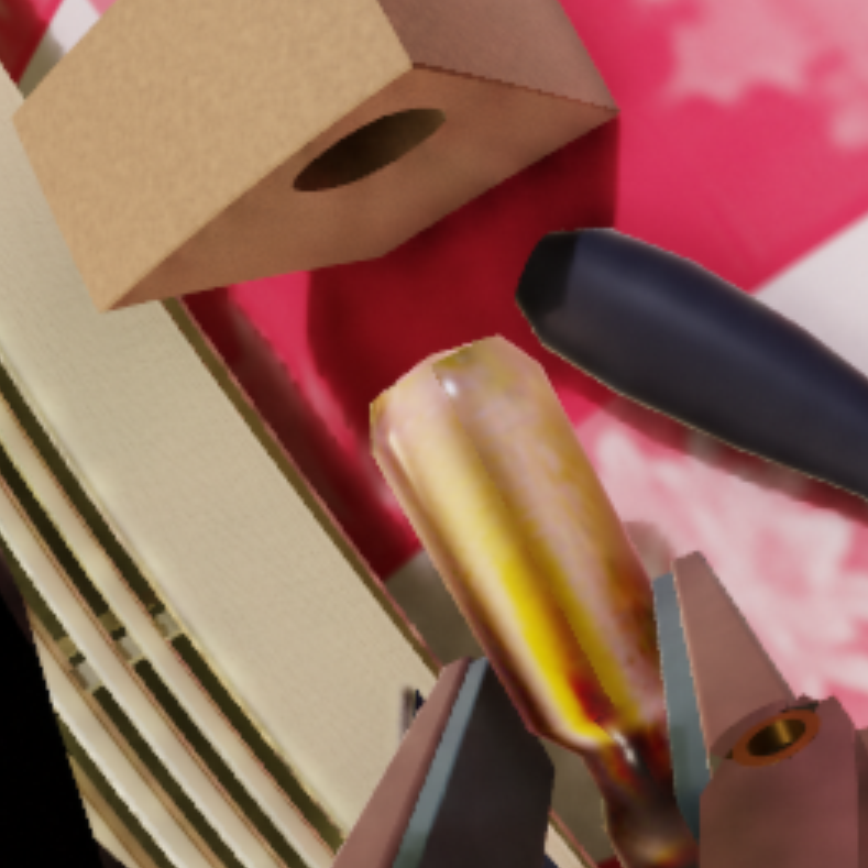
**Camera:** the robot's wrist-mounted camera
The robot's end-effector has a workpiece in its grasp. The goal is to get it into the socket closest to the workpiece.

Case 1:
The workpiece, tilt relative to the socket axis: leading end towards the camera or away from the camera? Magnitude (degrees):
Away, 1 degree

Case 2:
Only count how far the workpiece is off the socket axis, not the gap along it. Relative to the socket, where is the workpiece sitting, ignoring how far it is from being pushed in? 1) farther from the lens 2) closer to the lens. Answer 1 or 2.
2

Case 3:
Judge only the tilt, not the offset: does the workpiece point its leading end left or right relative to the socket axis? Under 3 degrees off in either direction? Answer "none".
none

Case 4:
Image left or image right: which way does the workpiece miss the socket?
Image left

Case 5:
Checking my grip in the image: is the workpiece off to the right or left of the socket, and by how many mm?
Left, 5.9 mm
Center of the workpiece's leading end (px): (428, 356)
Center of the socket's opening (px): (370, 150)
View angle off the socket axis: 73 degrees
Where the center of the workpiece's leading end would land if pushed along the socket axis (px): (314, 137)
